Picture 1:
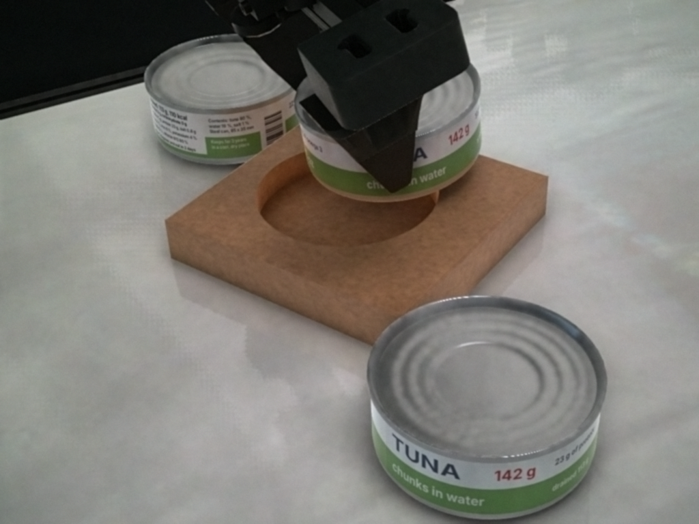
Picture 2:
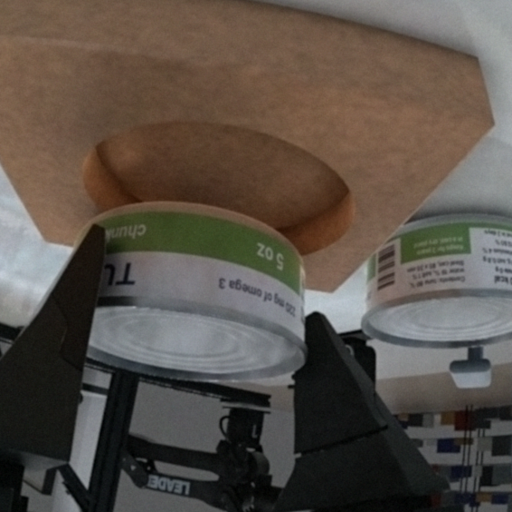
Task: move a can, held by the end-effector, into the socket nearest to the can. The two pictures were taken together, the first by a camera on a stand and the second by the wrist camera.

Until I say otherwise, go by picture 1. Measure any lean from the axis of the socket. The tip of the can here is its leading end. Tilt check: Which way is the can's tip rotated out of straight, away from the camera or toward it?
The tip is rotated 3° away from the camera.

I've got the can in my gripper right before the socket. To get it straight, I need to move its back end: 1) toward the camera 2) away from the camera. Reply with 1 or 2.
2

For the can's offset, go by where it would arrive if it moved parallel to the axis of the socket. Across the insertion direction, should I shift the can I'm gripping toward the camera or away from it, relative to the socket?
I should shift it toward the camera.

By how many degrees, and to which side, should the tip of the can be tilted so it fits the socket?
5° to the left

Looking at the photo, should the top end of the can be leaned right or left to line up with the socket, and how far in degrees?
Right, 5°
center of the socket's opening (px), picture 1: [347, 192]
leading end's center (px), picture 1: [394, 152]
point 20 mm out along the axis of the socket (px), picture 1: [345, 155]
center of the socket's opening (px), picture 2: [215, 207]
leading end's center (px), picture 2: [189, 260]
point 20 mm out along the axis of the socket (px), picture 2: [205, 268]
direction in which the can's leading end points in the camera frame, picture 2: [0.10, -0.84, 0.53]
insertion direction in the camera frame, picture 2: [0.16, -0.88, 0.45]
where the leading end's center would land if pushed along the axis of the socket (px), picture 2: [192, 243]
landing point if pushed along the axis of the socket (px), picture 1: [394, 164]
